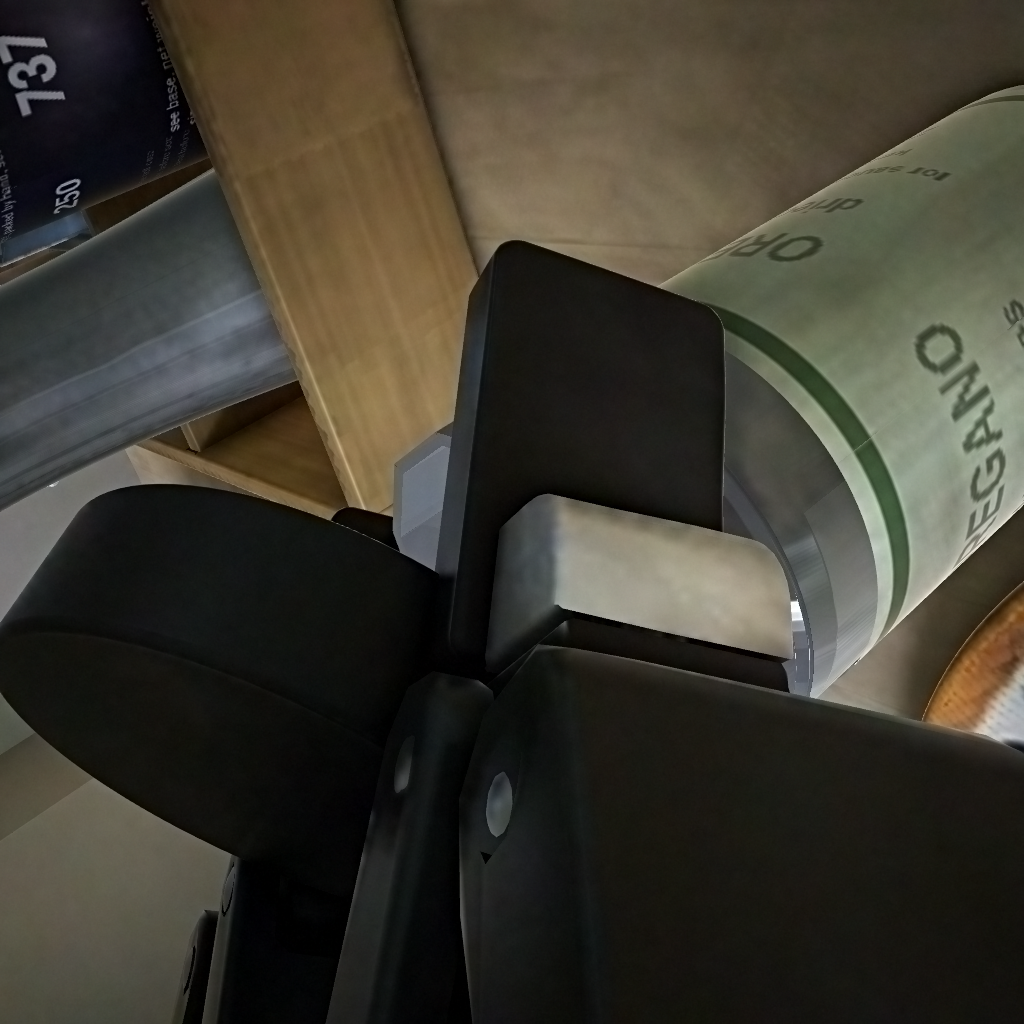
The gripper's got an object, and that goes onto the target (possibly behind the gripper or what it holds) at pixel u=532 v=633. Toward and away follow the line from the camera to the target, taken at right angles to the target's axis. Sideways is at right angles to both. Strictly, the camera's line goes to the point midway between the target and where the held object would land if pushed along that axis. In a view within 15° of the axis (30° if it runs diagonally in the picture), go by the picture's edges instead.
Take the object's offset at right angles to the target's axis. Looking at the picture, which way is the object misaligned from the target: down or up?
Up

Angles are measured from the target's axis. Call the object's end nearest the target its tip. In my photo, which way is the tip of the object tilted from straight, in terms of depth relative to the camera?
Away from the camera

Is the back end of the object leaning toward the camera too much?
Yes

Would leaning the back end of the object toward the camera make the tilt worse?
Yes

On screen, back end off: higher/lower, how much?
Lower, 27°

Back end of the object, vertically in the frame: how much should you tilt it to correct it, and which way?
27°, up

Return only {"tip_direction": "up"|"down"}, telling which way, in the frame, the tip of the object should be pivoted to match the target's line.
{"tip_direction": "down"}
